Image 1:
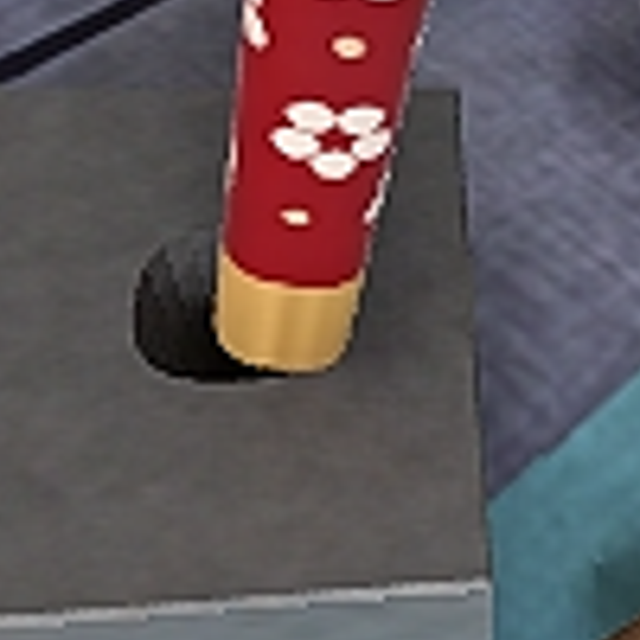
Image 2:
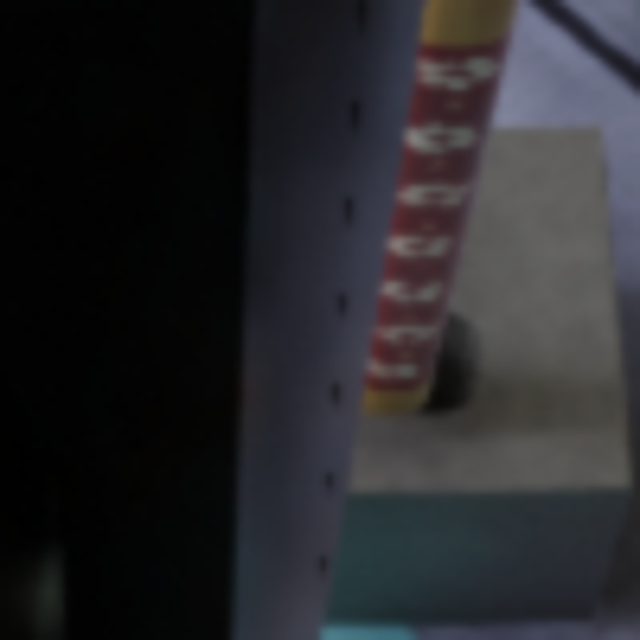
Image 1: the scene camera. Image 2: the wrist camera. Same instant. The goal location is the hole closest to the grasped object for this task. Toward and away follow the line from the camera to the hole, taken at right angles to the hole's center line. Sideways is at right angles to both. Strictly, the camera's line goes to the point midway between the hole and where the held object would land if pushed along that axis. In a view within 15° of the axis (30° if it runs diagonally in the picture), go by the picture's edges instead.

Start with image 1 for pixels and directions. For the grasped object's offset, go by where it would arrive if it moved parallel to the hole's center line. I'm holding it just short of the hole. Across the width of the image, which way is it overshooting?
To the right.
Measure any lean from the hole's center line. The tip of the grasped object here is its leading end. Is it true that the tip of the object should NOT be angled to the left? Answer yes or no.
yes
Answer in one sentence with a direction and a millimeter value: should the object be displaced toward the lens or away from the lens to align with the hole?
It should be displaced 3.5 mm away from the lens.
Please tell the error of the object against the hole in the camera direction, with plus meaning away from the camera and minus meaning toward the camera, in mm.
-3.5 mm
